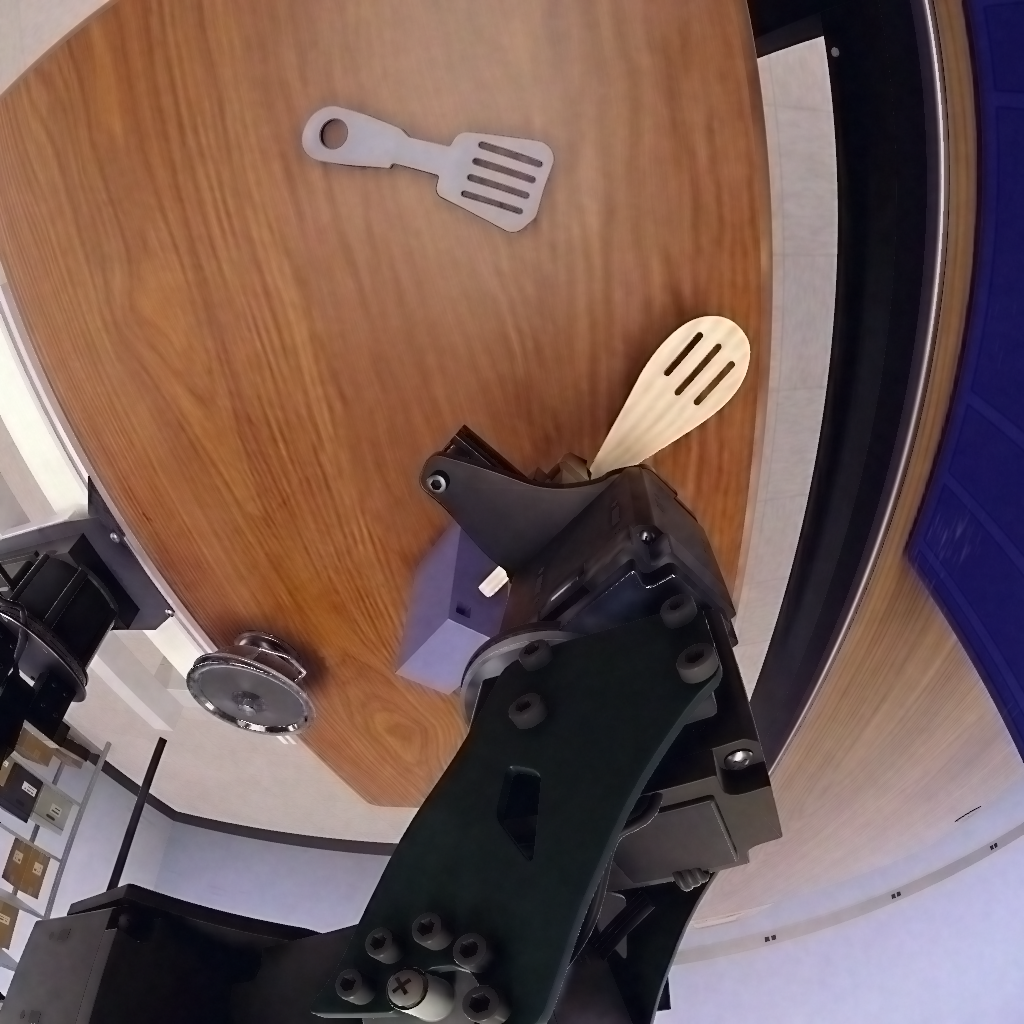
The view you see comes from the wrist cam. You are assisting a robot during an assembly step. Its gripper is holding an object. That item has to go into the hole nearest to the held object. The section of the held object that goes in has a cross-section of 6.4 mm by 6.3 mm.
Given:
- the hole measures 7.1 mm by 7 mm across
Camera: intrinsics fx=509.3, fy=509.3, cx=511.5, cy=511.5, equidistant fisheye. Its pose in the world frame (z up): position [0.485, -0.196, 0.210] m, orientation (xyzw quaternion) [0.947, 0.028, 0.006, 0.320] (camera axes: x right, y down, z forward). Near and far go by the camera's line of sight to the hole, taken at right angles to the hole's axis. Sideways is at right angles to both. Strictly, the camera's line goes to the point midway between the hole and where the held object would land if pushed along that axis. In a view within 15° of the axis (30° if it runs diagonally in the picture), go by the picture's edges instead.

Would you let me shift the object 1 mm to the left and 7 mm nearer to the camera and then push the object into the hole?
Not yet. Swing the object's tail end 5° nearer to the camera, pivoting on its leading end. Roll it 34° anticlockwise, as seen from its tail end. Then make that move, and guide it straight in.
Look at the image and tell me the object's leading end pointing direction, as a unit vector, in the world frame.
[-0.56, -0.82, 0.09]
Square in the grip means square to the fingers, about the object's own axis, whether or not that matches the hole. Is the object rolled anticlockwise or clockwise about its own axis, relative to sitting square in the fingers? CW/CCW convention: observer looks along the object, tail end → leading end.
clockwise
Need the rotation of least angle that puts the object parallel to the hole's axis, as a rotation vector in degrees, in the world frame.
[4, -3, 2]
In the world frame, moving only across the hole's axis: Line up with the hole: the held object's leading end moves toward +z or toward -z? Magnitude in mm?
6 mm +z
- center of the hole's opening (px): [463, 609]
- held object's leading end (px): [485, 591]
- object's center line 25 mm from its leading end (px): [522, 553]
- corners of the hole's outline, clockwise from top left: [457, 599], [471, 606], [470, 618], [455, 612]
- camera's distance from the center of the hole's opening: 21.8 cm
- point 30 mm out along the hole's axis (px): [503, 568]
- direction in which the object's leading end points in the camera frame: [-0.61, 0.68, 0.41]
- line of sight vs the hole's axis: 48°
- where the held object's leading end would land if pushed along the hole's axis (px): [473, 603]
